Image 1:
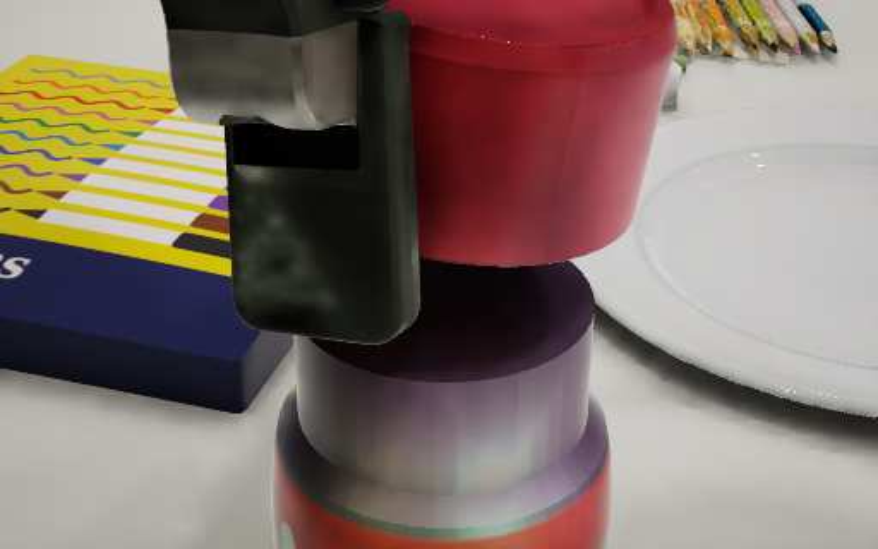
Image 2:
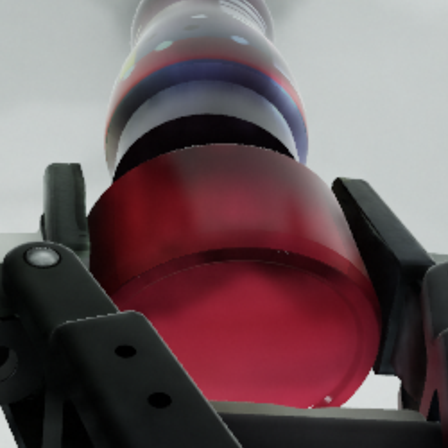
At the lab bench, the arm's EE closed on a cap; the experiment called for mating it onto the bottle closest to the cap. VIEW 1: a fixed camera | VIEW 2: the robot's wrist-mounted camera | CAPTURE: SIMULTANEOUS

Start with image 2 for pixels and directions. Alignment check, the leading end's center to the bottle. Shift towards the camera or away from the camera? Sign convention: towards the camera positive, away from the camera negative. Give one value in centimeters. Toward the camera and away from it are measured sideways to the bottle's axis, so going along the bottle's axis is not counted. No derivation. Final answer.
-0.01
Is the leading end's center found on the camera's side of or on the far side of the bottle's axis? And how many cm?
Camera's side, 0.01 cm
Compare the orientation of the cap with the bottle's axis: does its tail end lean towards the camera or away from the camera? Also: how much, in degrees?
Away, 7°
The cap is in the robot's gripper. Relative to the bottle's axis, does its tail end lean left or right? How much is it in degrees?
Right, 4°
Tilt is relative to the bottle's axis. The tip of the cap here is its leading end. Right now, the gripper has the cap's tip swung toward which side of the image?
Left
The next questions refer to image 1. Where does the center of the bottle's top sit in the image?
(444, 294)
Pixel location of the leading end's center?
(445, 173)
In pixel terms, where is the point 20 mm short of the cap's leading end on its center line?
(469, 28)
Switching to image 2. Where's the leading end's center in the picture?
(209, 249)
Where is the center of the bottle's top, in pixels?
(206, 201)
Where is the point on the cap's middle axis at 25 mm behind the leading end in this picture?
(225, 347)
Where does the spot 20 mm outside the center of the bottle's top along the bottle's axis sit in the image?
(209, 254)
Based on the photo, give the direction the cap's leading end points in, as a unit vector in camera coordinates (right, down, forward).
[0.04, -0.54, 0.84]
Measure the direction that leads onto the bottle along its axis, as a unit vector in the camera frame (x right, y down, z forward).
[0.13, -0.43, 0.89]
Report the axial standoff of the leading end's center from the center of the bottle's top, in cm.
1.85 cm
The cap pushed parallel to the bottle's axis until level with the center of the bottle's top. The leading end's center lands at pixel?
(206, 201)
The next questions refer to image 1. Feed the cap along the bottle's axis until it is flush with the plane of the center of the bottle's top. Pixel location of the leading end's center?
(443, 294)
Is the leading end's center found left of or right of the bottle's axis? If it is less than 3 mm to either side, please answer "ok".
ok
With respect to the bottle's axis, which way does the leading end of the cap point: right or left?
Left
